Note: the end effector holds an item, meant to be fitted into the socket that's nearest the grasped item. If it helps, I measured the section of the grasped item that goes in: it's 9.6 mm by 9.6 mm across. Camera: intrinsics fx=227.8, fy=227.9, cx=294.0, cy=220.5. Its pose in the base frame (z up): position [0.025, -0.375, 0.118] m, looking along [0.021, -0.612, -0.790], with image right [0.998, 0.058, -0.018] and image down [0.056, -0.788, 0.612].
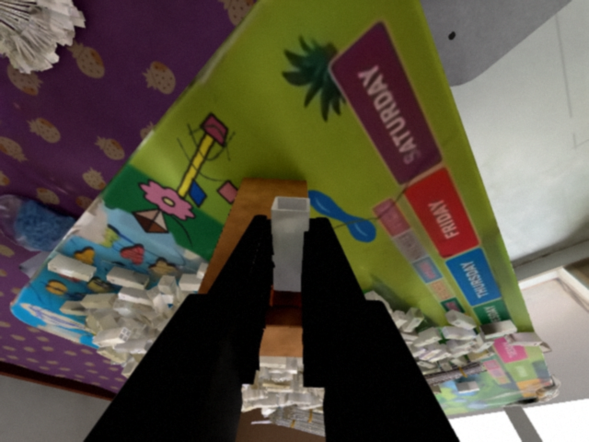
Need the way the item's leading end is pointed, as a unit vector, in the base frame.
[0.02, -0.98, 0.20]

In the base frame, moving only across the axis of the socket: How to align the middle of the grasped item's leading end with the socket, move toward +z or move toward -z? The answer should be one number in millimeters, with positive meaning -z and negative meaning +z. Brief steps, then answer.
Move to the right ≈ -0.3 mm, along [1.00, 0.00, 0.02]
Move further from the camera ≈ -1.9 mm, along [0.02, 0.00, -1.00]
z: -0.3 × 0.02 + -1.9 × -1.0 = 1.9 mm
So: -1.9

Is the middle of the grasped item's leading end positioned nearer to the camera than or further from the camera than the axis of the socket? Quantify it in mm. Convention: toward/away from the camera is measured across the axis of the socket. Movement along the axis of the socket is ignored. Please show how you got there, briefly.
Leading end at (288,281), socket at (287,291)
Gap along the axis ≈ 3.0 mm
Pushed straight in, it lands at (288,286)
Its miss has a component of 5.1 px further from the camera
Scale that way ≈ 2.68 px/mm
Offset = 5.1 / 2.68 = 1.9 mm
So: further, 1.9 mm

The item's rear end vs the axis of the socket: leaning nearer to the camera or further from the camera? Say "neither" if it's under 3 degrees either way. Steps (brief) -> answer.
If it were straight, the item would be seen about 37° from end-on
It's seen about 49° from end-on
Its rear end leans 49 - 37 = 12° further from the camera, so its leading end points nearer to the camera
So: further

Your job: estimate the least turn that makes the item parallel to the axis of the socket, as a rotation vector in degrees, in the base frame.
[11, 0, -1]

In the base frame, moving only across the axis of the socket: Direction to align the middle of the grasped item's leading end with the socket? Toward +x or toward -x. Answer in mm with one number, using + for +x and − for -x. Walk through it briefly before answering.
Move to the right ≈ -0.3 mm, along [1.00, 0.00, 0.02]
Move further from the camera ≈ -1.9 mm, along [0.02, 0.00, -1.00]
x: -0.3 × 1.0 + -1.9 × 0.02 = -0.3 mm
So: -0.3

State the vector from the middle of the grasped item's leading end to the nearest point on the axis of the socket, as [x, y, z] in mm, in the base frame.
[-0.4, 0.0, 1.9]

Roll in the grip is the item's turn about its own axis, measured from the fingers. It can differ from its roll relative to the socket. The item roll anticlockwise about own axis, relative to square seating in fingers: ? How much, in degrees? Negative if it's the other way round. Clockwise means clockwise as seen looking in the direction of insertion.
-2

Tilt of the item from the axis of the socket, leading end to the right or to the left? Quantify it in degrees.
right, 1 degree

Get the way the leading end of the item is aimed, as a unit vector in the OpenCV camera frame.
[-0.04, 0.90, 0.44]

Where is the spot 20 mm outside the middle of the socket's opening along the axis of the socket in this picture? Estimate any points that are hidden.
(290,245)

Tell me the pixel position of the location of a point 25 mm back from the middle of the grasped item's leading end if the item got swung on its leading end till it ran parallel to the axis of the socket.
(293,217)
